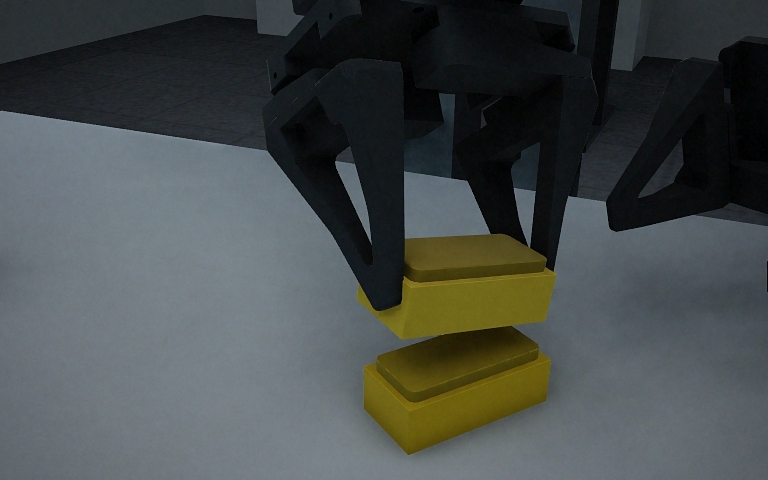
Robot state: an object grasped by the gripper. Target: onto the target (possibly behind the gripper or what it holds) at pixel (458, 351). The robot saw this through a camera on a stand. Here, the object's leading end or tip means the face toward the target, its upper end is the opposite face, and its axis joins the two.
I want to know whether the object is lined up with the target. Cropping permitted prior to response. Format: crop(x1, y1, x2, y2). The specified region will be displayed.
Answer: crop(290, 170, 590, 470)
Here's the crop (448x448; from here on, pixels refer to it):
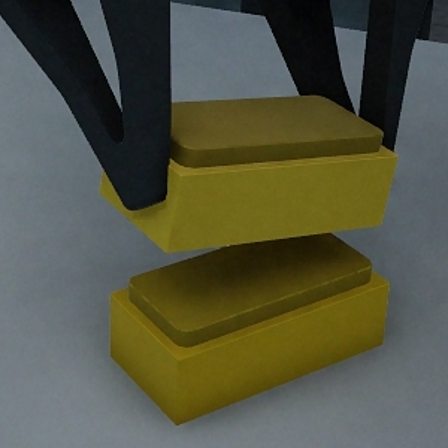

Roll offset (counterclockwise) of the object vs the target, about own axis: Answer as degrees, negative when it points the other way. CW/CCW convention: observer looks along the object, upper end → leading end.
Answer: -1

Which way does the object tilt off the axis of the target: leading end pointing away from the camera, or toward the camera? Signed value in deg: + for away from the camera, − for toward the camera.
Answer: -6

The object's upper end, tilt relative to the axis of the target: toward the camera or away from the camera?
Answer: away

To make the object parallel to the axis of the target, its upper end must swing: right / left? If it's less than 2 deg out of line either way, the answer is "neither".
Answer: left

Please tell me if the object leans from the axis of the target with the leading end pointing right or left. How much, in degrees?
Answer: 8 deg left

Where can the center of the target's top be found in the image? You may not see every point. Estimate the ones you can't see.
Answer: [252, 271]

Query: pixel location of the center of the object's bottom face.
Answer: [242, 209]

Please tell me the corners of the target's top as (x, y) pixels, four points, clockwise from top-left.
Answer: [121, 278], [312, 217], [379, 264], [181, 334]

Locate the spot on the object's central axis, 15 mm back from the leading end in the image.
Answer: [253, 153]

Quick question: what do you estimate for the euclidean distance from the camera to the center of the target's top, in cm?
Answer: 30.4 cm

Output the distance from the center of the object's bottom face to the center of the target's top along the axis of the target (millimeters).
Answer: 16.3

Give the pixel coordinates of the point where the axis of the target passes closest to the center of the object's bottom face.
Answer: [255, 214]

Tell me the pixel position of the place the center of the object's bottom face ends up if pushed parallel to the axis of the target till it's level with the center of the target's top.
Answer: [239, 266]
